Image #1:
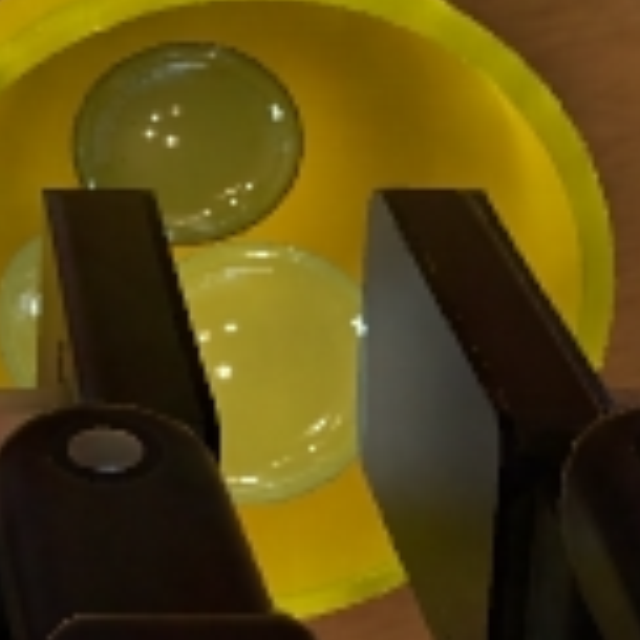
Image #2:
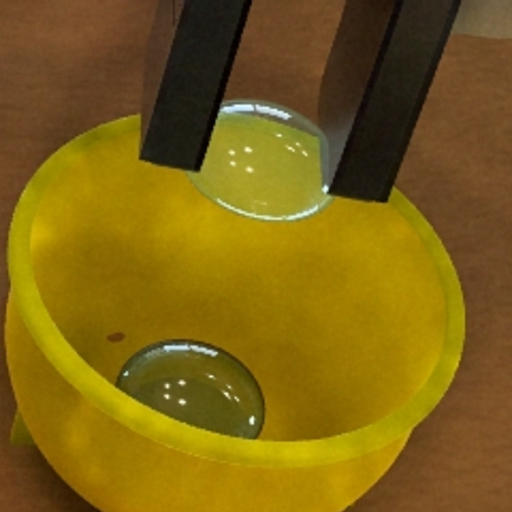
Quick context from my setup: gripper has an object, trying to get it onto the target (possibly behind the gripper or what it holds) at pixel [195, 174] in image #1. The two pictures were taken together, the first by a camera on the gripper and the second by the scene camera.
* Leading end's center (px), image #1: [242, 360]
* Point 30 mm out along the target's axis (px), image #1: [246, 344]
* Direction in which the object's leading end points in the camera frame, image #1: [0.01, -0.31, 0.95]
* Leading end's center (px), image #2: [255, 177]
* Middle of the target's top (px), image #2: [200, 372]
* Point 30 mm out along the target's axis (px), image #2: [254, 218]
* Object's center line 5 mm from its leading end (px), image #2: [265, 147]
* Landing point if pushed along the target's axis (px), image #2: [191, 361]
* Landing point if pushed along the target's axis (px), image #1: [182, 156]
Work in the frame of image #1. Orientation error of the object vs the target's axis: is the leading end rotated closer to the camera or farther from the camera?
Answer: Farther
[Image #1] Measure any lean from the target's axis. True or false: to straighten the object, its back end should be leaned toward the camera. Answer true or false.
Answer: false
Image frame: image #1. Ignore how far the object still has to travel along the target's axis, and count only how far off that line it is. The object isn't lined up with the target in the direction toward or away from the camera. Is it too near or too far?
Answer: Too near
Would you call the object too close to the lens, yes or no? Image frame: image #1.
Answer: Yes
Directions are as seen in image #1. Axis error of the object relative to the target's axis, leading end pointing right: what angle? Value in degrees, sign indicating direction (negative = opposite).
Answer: -2
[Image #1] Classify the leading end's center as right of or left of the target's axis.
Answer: Left
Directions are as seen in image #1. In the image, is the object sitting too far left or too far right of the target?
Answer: Left
